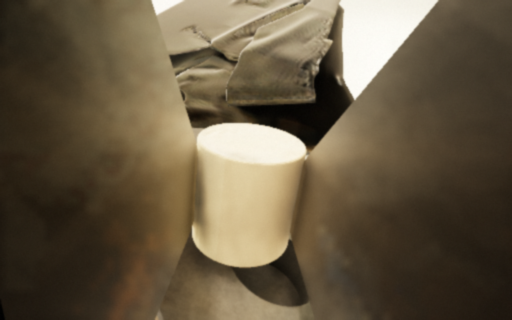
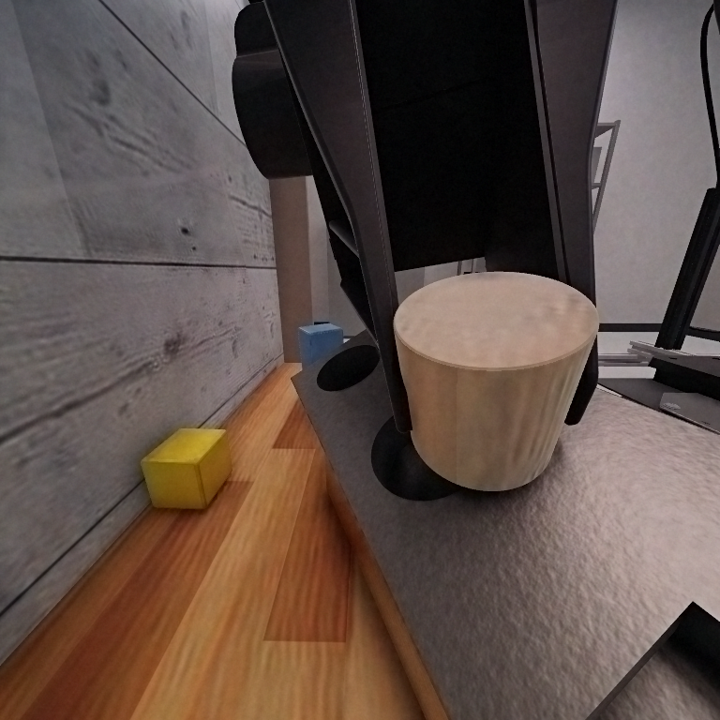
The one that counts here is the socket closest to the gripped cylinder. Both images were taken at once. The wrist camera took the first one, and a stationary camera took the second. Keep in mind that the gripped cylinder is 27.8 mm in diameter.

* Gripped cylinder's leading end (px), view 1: (240, 234)
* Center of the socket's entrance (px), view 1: (275, 263)
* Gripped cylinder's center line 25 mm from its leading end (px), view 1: (250, 156)
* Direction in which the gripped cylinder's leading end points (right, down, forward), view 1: [-0.12, 0.91, 0.40]
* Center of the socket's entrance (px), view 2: (424, 443)
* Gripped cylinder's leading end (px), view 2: (475, 428)
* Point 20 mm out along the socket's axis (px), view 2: (396, 385)
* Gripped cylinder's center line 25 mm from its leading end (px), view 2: (481, 333)
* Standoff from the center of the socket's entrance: 5 mm
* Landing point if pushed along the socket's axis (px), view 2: (480, 443)
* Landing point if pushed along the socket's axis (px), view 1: (235, 247)
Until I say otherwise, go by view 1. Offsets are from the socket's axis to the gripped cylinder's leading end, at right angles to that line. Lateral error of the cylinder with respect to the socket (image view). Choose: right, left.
Left
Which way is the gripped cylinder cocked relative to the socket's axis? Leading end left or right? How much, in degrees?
Right, 13°
